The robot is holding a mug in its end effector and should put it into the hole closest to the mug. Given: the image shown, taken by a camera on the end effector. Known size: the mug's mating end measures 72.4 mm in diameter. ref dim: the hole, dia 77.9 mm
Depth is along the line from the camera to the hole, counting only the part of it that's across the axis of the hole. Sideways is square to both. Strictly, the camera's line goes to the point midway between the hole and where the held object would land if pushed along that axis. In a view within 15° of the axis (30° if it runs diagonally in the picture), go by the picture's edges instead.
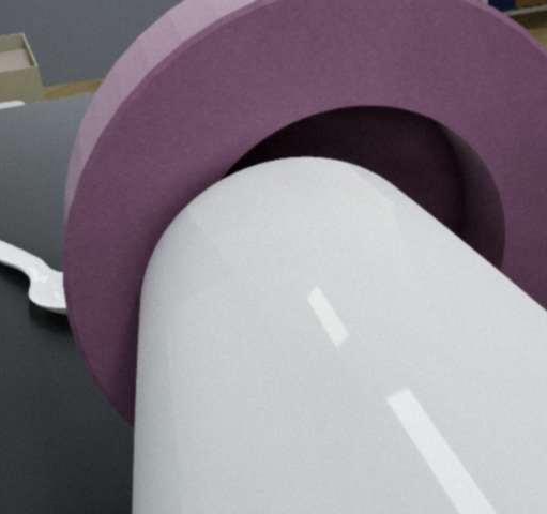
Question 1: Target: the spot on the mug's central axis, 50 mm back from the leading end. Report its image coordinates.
x=357, y=439
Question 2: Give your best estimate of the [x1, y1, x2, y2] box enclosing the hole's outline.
[184, 106, 505, 407]
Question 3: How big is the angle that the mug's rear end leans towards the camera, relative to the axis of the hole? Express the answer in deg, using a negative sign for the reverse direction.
0
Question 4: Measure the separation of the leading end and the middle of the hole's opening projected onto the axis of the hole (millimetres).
2 mm
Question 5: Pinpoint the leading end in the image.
x=292, y=297
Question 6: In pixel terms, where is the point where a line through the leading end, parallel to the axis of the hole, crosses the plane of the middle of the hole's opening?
x=290, y=293
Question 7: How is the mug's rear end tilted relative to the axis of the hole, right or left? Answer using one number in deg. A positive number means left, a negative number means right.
1
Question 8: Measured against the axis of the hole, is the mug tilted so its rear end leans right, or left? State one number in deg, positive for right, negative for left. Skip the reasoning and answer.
-1
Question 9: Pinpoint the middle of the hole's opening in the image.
x=351, y=270
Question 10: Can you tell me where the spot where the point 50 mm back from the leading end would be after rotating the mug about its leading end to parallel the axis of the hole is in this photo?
x=360, y=436
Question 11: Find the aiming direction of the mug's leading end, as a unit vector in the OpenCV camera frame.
[-0.22, -0.45, 0.86]
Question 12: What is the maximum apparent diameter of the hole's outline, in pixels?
336 px
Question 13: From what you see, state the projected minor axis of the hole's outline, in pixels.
283 px
